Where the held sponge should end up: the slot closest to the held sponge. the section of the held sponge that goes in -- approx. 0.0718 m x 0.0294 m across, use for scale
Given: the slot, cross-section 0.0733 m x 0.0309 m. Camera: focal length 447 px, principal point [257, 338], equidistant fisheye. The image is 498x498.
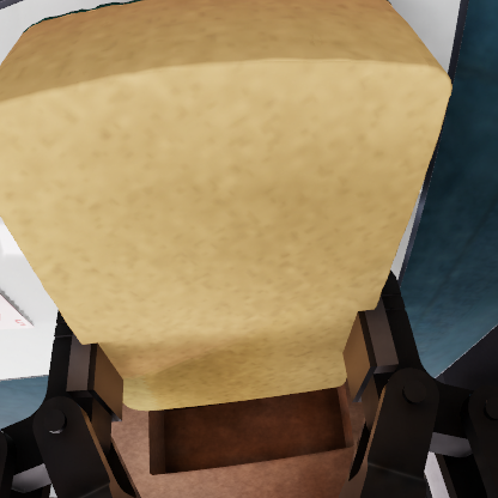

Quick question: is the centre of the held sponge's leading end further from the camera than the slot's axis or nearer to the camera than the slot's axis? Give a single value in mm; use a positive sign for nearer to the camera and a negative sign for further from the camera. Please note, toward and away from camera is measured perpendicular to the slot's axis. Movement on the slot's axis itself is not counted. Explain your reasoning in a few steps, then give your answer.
Leading end at [235, 360], slot at [247, 420]
Gap along the axis ≈ 15.8 mm
Pushed straight in, it lands at [240, 378]
Its miss has a component of 41.9 px further from the camera
Scale that way ≈ 2.6 px/mm
Offset = 41.9 / 2.6 = 16.1 mm
=> -16.1

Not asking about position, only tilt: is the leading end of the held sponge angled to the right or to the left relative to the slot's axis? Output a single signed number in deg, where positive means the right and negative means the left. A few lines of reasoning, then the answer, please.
Leading end at [235, 360]
50 mm back along its center line: [225, 271]
If it were straight, that would be at [208, 272]
The difference has a component of 16.7 px to the right
At about 4.22 px/mm, that's 16.7 / 4.22 = 4.0 mm
Its rear end leans asin(4.0 / 50) = 5° that way, so its leading end points to the left
=> -5
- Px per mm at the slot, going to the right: 2.8
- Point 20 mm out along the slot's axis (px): [240, 401]
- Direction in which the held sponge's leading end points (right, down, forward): [0.00, 0.46, 0.89]
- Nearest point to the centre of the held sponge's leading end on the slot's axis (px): [242, 406]
